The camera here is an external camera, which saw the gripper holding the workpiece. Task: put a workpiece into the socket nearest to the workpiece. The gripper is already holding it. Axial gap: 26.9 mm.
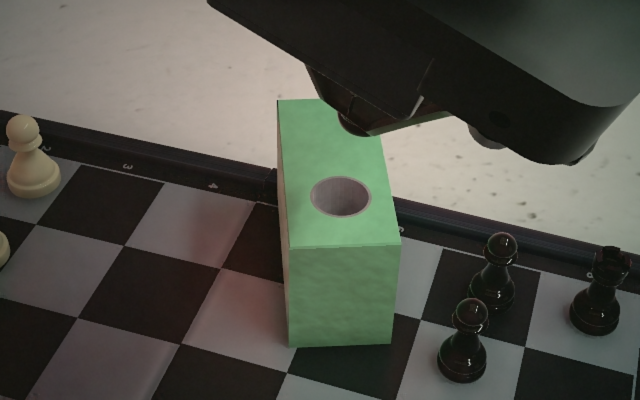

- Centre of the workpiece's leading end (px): (365, 115)
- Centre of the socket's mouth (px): (340, 196)
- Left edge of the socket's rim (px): (312, 194)
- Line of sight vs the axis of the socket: 47°
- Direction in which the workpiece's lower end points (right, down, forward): [0.05, 0.53, 0.85]
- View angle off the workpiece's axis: 37°
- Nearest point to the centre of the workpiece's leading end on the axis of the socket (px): (345, 106)
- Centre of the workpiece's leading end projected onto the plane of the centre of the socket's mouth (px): (359, 205)
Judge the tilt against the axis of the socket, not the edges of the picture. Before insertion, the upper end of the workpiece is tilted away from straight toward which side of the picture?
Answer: Left
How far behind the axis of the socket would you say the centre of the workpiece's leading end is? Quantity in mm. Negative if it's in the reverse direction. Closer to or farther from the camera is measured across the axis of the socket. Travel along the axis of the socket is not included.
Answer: -3
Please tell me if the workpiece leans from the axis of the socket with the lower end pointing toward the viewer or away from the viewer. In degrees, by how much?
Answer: Away, 15°
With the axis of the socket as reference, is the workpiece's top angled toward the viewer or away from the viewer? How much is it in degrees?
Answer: Toward, 15°
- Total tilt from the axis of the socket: 16°
